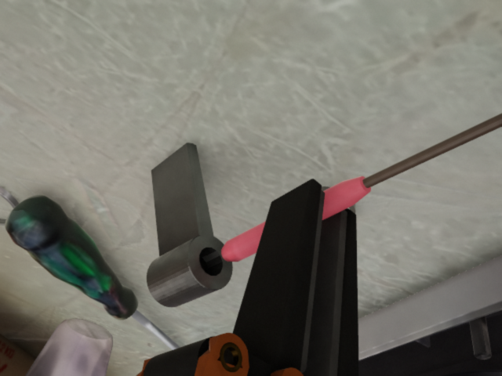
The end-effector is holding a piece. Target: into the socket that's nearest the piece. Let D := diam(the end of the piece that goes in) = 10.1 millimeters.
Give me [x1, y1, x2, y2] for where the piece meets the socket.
[170, 210, 270, 310]
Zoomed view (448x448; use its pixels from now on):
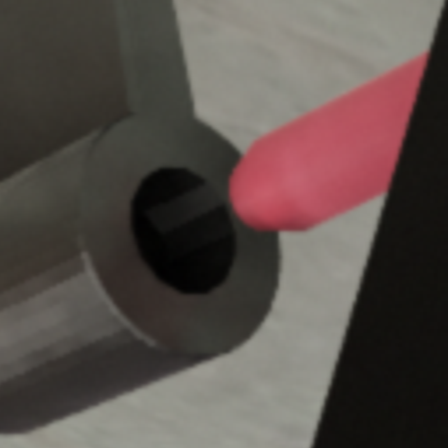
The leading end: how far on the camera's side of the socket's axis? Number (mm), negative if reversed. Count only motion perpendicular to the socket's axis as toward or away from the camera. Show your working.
Leading end at (256, 196), socket at (184, 229)
Gap along the axis ≈ 5.9 mm
Pushed straight in, it lands at (217, 214)
Its miss has a component of 36.3 px away from the camera
Scale that way ≈ 7.64 px/mm
Offset = 36.3 / 7.64 = 4.8 mm
Final answer: -4.8
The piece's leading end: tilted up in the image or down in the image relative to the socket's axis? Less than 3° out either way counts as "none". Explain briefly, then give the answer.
Leading end at (256, 196)
10 mm back along its center line: (326, 163)
If it were straight, that would be at (326, 163)
The difference has a component of 0.4 px up in the image
At about 10.84 px/mm, that's 0.4 / 10.84 = 0.0 mm
Its back end leans asin(0.0 / 10) = 0° that way
Final answer: none
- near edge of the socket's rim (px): (137, 251)
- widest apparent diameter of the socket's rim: 134 px
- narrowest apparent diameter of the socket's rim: 97 px
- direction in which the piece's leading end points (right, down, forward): [-0.68, 0.40, 0.62]
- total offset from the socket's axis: 4.7 mm
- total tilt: 0°
